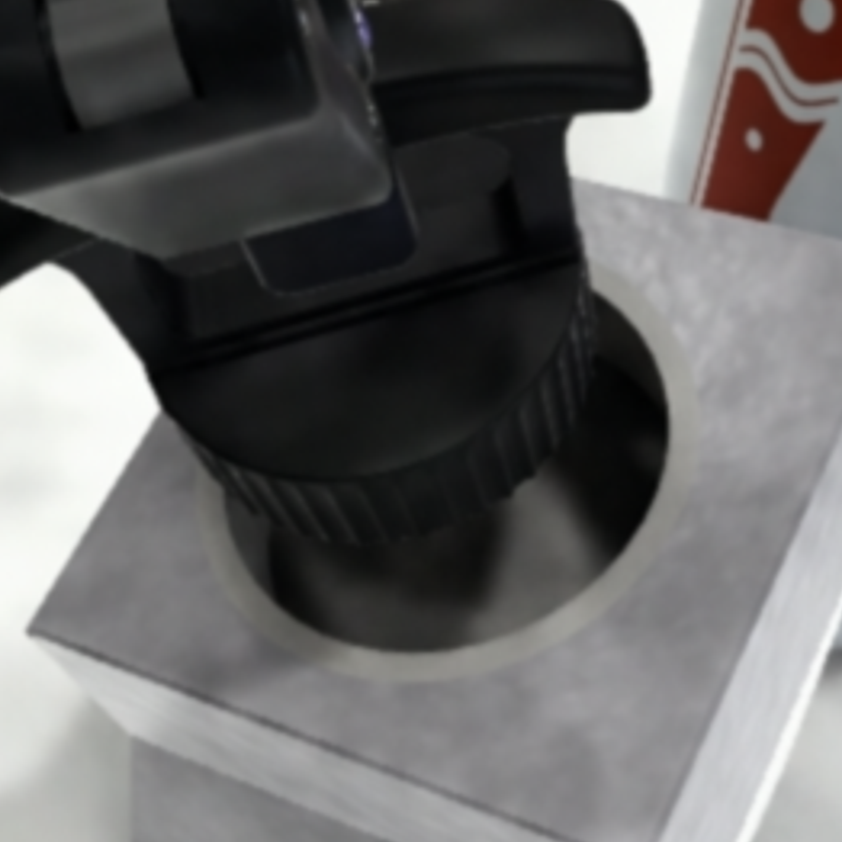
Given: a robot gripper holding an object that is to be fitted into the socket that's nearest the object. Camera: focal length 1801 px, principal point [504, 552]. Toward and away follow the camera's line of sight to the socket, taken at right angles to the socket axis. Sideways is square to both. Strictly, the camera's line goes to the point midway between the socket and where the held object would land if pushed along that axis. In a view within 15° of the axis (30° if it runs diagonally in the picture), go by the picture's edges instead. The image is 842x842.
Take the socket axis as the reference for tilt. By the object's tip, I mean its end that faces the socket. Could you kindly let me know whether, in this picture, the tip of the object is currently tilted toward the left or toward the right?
The tip is tilted toward the left.
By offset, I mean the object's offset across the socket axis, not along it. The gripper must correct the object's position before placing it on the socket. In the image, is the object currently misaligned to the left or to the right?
To the left
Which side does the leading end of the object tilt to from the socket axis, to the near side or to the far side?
Far side
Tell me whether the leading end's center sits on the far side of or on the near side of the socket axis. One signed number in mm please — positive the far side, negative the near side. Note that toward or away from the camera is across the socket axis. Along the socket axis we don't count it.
17
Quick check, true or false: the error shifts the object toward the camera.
False
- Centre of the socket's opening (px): [441, 444]
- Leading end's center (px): [386, 355]
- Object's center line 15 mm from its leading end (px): [364, 304]
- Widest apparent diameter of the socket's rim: 458 px
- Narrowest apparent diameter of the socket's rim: 376 px
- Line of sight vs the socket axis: 35°
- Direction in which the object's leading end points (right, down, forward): [0.16, 0.42, 0.89]
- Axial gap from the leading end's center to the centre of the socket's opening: 4 mm
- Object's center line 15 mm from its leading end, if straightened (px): [360, 300]
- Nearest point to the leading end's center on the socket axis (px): [434, 431]
